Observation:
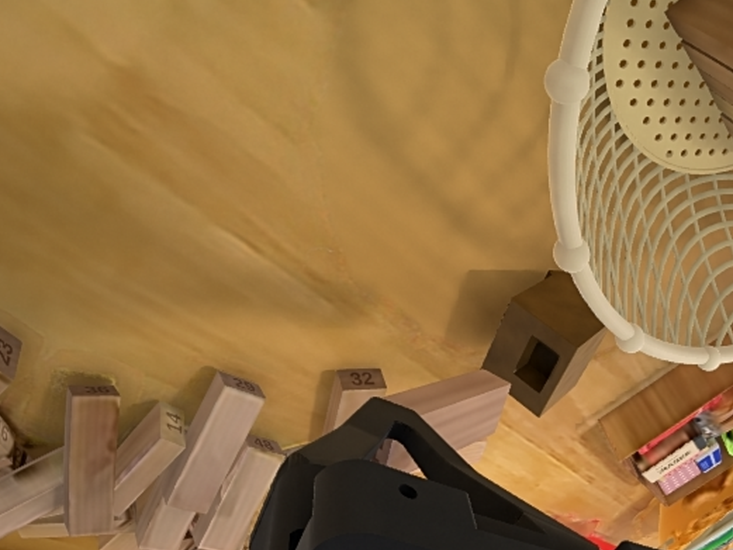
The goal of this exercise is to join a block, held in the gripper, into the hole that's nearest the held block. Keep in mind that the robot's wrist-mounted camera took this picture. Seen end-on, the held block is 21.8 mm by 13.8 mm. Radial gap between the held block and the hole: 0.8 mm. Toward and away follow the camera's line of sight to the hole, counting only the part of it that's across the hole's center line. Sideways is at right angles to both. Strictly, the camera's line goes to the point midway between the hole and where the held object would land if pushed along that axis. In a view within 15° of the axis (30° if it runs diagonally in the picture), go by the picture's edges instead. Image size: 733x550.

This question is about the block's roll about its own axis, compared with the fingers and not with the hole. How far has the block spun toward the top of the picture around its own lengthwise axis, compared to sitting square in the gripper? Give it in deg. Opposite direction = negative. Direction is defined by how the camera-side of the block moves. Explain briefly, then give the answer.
Across its leading end, its midline runs from [481, 425] to [497, 375]
Square in the fingers, that would run from [477, 422] to [501, 378]
So it's rolled about 11° toward the top of the picture
Answer: 11
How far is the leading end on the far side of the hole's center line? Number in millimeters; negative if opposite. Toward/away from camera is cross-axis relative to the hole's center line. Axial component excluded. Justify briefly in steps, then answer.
Leading end at [489, 401], hole at [535, 364]
Gap along the axis ≈ 35.4 mm
Pushed straight in, it lands at [537, 364]
Its miss has a component of 0.9 px nearer to the camera
Scale that way ≈ 1.8 px/mm
Offset = 0.9 / 1.8 = 0.5 mm
Answer: -0.5
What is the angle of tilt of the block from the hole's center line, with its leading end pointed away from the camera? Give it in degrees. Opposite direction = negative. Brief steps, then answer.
Leading end at [489, 401]
30 mm back along its center line: [443, 418]
If it were straight, that would be at [439, 438]
The difference has a component of 12.4 px nearer to the camera
At about 1.82 px/mm, that's 12.4 / 1.82 = 6.8 mm
Its back end leans asin(6.8 / 30) = 13° that way, so its leading end points further from the camera
Answer: 13
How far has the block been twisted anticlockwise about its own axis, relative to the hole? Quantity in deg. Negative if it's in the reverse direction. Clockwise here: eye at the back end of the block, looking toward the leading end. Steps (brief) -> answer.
Across its leading end, its midline runs from [481, 425] to [497, 375]
Matched to the hole, that would run from [476, 421] to [502, 379]
So it's rolled about 13° anticlockwise
Answer: 13
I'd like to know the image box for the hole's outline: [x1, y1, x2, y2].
[512, 334, 560, 394]
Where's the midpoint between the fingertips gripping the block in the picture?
[375, 439]
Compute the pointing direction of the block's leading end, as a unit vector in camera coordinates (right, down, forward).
[0.55, -0.18, 0.82]
